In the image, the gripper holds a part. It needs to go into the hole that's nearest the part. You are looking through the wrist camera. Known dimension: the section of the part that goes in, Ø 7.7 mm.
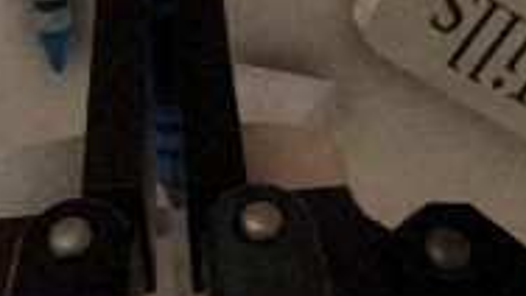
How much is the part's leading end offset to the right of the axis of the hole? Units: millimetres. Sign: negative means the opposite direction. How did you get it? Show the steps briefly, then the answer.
Leading end at (178, 205), hole at (153, 222)
Gap along the axis ≈ 2.8 mm
Pushed straight in, it lands at (179, 218)
Its miss has a component of 26.6 px to the right
Scale that way ≈ 5.47 px/mm
Offset = 26.6 / 5.47 = 4.9 mm
So: +4.9
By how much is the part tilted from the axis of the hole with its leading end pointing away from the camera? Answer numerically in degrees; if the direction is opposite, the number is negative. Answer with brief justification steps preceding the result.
If it were straight, the part would be seen about 55° from end-on
It's seen about 36° from end-on
Its back end leans 55 - 36 = 19° nearer to the camera, so its leading end points further from the camera
So: +19
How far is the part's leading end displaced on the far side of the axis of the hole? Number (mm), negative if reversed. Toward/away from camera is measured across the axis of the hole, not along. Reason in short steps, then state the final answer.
Leading end at (178, 205), hole at (153, 222)
Gap along the axis ≈ 2.8 mm
Pushed straight in, it lands at (179, 218)
Its miss has a component of 0.8 px further from the camera
Scale that way ≈ 3.39 px/mm
Offset = 0.8 / 3.39 = 0.2 mm
So: +0.2
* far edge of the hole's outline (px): (152, 207)
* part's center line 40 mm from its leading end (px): (165, 47)
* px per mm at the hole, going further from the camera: 3.4
